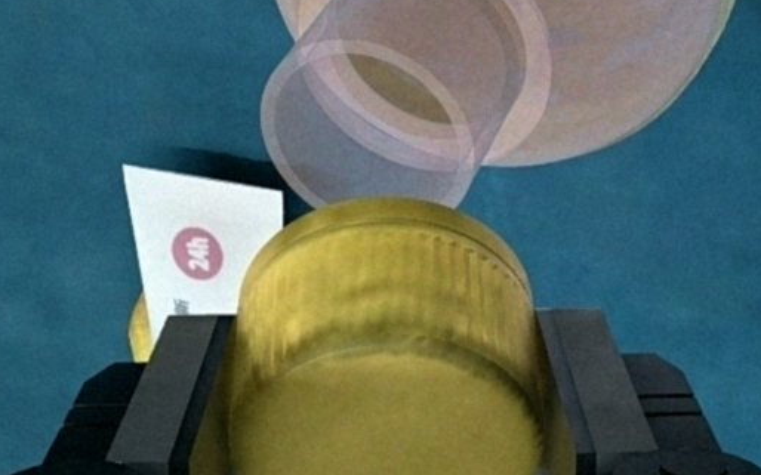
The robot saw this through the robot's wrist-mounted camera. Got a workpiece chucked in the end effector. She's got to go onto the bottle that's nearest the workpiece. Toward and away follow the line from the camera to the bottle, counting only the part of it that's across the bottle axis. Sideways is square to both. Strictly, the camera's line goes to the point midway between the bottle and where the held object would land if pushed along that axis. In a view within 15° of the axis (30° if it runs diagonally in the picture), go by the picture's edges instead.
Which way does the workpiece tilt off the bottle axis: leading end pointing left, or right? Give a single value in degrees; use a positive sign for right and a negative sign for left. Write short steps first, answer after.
Leading end at [385, 313]
20 mm back along its center line: [387, 454]
If it were straight, that would be at [313, 442]
The difference has a component of 68.7 px right
At about 10.61 px/mm, that's 68.7 / 10.61 = 6.5 mm
Its tail end leans asin(6.5 / 20) = 19° that way, so its leading end points left
So: -19

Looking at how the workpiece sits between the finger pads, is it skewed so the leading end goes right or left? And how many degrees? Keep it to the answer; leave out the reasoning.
0 degrees

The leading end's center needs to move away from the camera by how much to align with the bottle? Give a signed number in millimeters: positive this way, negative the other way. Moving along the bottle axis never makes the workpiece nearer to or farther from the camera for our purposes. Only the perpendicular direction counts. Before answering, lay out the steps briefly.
Leading end at [385, 313], bottle at [365, 140]
Gap along the axis ≈ 18.2 mm
Pushed straight on, it lands at [440, 216]
Its miss has a component of 24.7 px away from the camera
Scale that way ≈ 6.91 px/mm
Offset = 24.7 / 6.91 = 3.6 mm
So: -3.6

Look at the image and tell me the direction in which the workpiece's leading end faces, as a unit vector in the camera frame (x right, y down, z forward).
[-0.04, -0.62, 0.78]
